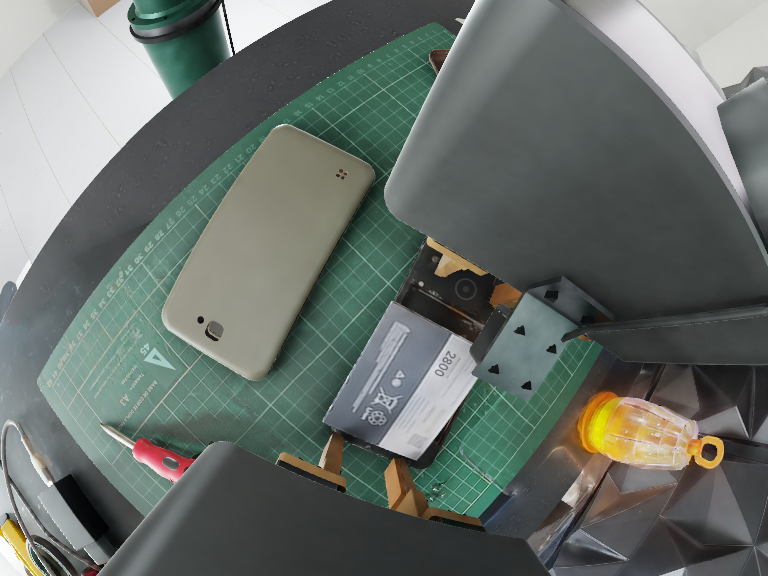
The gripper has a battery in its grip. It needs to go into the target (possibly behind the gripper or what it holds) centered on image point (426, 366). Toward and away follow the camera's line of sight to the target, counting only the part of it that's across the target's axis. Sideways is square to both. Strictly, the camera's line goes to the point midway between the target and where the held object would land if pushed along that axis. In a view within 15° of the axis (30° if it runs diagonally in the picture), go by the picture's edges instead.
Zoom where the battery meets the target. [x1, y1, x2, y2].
[170, 220, 510, 560]
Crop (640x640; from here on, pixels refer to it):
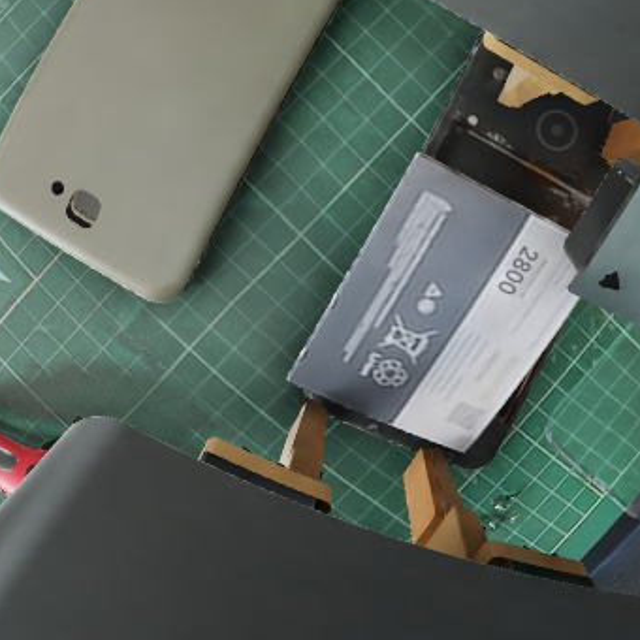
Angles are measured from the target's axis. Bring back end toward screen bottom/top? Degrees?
Toward screen top, 20°
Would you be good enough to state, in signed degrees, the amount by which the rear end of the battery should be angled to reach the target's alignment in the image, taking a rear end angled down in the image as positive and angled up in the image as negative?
-20°
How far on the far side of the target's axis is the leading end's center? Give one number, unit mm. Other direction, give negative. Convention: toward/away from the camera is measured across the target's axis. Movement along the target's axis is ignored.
-10.8
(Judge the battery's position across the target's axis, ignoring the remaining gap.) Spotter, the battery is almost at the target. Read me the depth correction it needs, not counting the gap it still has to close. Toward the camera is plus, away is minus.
-10.8 mm
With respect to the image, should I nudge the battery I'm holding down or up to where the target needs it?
up
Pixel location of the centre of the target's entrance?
[483, 275]
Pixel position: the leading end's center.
[443, 318]
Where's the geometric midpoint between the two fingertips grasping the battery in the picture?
[367, 444]
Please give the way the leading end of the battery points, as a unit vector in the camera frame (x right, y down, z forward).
[0.00, -0.18, 0.98]
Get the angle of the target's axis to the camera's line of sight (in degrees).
20°
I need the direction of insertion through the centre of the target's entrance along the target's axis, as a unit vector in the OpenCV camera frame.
[-0.19, 0.11, 0.98]
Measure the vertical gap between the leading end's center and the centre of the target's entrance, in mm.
18.1 mm
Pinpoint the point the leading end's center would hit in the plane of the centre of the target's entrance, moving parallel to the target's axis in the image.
[428, 307]
